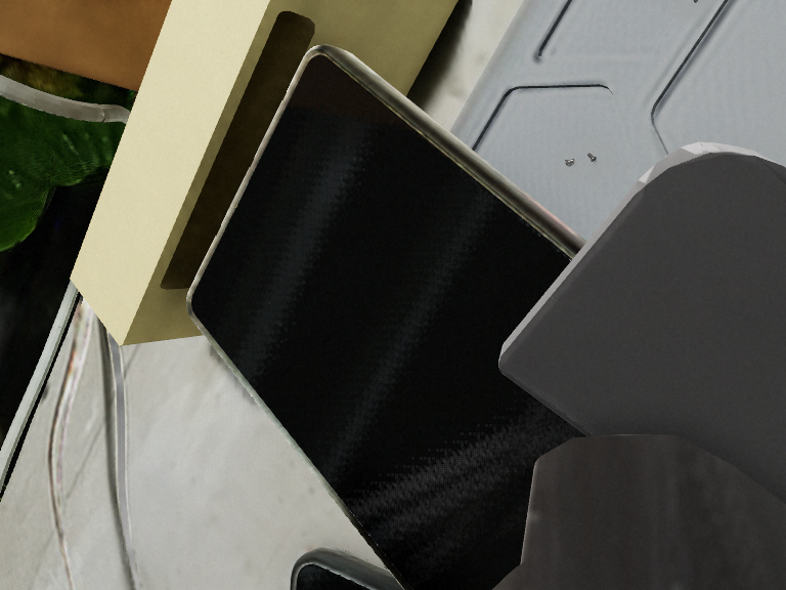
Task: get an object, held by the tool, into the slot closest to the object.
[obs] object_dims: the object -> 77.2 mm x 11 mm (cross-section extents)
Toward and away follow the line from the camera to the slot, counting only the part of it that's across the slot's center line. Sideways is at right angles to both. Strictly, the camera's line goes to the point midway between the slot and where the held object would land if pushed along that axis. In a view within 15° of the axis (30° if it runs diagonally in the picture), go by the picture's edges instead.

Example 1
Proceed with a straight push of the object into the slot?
Yes. It's lined up and straight, so guide it straight in.
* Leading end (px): (254, 183)
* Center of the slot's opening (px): (233, 164)
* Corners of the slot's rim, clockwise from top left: (281, 7), (319, 22), (196, 287), (157, 290)
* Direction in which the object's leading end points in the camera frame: [-0.64, -0.64, 0.43]
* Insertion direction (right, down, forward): [-0.65, -0.62, 0.43]
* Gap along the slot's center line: 9 mm
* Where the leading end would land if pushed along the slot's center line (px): (233, 164)
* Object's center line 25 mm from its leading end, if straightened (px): (316, 245)
